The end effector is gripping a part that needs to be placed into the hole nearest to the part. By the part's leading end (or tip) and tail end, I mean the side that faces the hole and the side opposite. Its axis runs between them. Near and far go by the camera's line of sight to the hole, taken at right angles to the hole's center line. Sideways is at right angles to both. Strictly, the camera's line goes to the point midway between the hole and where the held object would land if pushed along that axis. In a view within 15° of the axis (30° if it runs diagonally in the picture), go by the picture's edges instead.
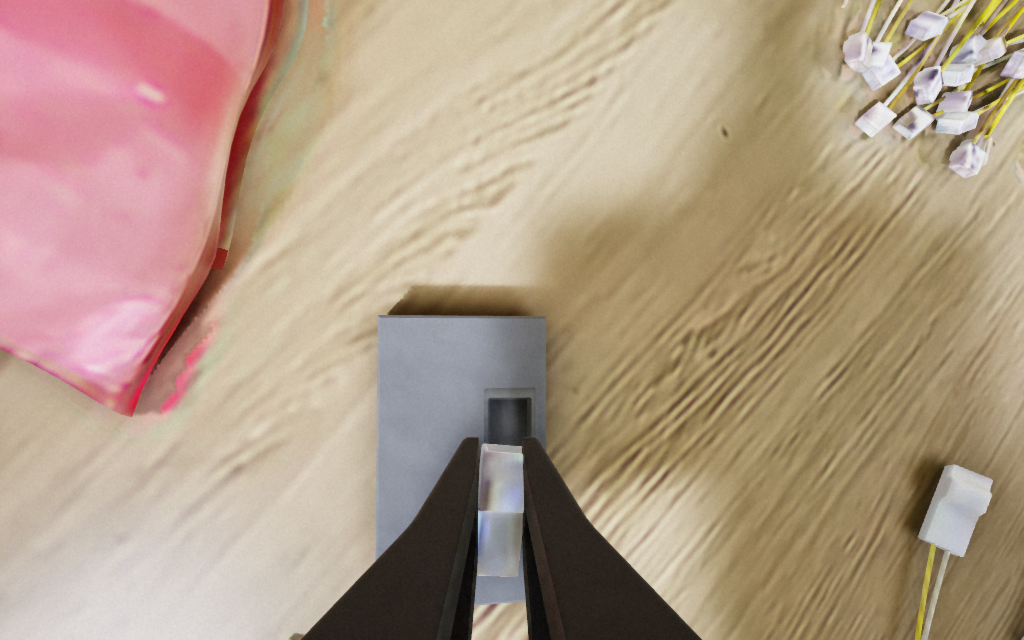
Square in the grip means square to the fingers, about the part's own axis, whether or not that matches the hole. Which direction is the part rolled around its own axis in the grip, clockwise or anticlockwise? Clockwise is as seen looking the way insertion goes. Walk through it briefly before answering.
Across its leading end, its midline runs from (475, 501) to (519, 504)
Square in the fingers, that would run from (475, 503) to (519, 501)
So it's rolled about 6° clockwise
=> Clockwise

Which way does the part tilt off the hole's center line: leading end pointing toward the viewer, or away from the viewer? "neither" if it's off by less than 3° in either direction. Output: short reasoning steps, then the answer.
If it were straight, the part would be seen about 20° from end-on
It's seen about 21° from end-on
Its tail end leans 21 - 20 = 1° away from the viewer, so its leading end points toward the viewer
=> neither

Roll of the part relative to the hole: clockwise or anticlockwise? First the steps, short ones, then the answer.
Across its leading end, its midline runs from (475, 501) to (519, 504)
Matched to the hole, that would run from (475, 503) to (519, 501)
So it's rolled about 6° clockwise
=> Clockwise

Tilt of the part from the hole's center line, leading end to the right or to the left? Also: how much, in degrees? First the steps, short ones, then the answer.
Leading end at (497, 502)
10 mm back along its center line: (502, 520)
If it were straight, that would be at (504, 519)
The difference has a component of 1.7 px to the left
At about 5.02 px/mm, that's 1.7 / 5.02 = 0.3 mm
Its tail end leans asin(0.3 / 10) = 2° that way, so its leading end points to the right
=> 2° right

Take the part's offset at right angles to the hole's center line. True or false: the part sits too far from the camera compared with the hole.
True

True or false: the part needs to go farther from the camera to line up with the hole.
False

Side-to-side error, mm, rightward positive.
-8.3 mm

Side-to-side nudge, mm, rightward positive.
8.3 mm
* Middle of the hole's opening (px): (510, 450)
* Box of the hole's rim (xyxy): [488, 397, 531, 505]
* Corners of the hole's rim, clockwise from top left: (488, 398), (531, 397), (531, 502), (488, 505)
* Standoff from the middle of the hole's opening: 16.3 mm
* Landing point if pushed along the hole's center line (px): (489, 481)
